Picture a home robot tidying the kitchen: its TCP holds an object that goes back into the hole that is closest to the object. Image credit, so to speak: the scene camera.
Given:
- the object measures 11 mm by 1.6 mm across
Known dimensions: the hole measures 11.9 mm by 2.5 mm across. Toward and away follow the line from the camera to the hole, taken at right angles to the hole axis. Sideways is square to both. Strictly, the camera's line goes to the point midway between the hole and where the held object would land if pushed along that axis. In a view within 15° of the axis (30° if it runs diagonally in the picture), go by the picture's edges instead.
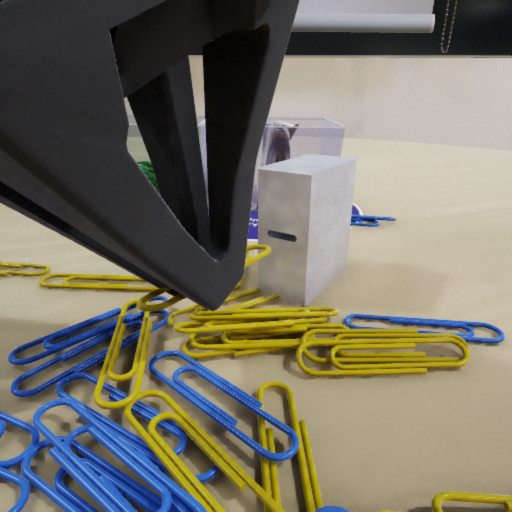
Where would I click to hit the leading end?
[263, 246]
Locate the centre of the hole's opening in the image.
[281, 236]
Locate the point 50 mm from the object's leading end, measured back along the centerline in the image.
[145, 308]
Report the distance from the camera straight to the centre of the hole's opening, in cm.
14.0 cm
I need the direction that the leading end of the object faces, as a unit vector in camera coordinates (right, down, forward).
[0.55, -0.30, 0.78]
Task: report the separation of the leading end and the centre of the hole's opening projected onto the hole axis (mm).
13 mm
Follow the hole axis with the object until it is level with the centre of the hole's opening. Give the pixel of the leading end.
[282, 235]
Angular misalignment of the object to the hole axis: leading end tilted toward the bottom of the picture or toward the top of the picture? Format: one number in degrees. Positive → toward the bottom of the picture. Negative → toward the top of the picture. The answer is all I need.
1
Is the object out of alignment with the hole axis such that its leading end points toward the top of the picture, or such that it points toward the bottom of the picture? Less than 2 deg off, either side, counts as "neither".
neither
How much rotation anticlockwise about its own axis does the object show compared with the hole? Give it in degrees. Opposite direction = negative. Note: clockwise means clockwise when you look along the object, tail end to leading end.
8
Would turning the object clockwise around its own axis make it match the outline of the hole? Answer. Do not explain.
yes
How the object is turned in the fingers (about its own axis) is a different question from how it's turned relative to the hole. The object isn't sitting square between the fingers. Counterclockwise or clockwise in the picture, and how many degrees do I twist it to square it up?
Clockwise, 8°
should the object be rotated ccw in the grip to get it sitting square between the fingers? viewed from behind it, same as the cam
no
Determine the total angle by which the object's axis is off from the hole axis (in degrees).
1 deg
